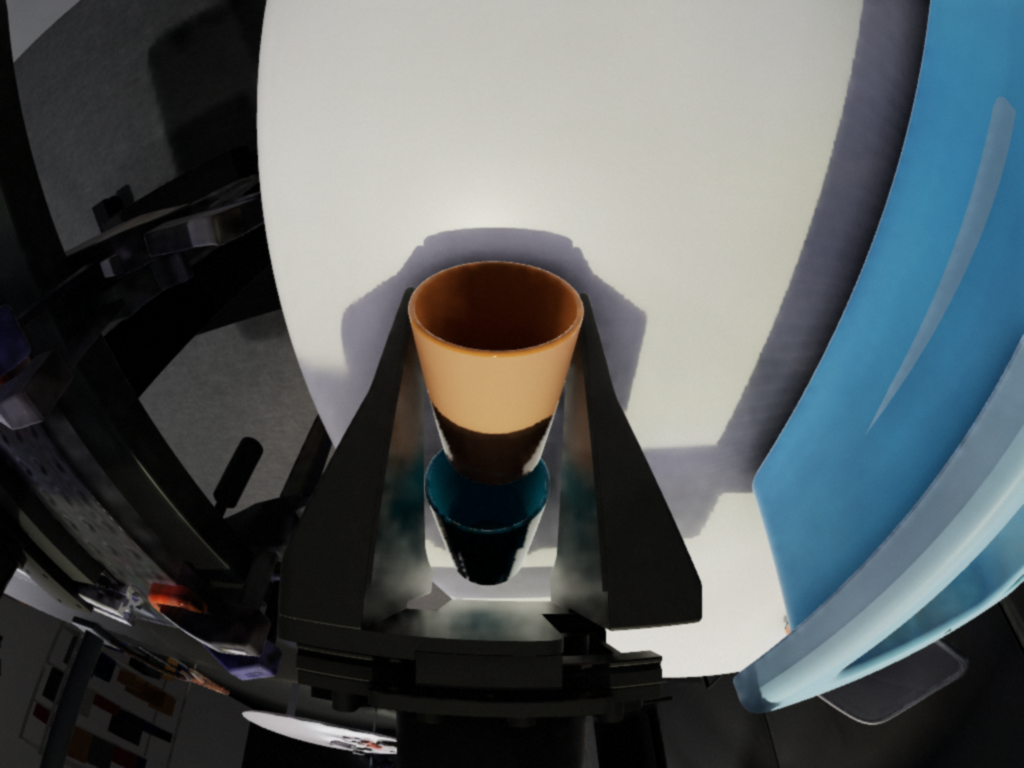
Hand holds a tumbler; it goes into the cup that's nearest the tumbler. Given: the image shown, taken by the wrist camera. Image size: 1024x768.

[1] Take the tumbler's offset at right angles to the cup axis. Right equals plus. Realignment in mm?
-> -1.9 mm
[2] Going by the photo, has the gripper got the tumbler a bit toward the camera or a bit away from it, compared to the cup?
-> A bit away from the camera, 3.8 mm.
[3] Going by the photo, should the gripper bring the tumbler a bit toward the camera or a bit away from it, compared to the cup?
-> A bit toward the camera, 3.8 mm.
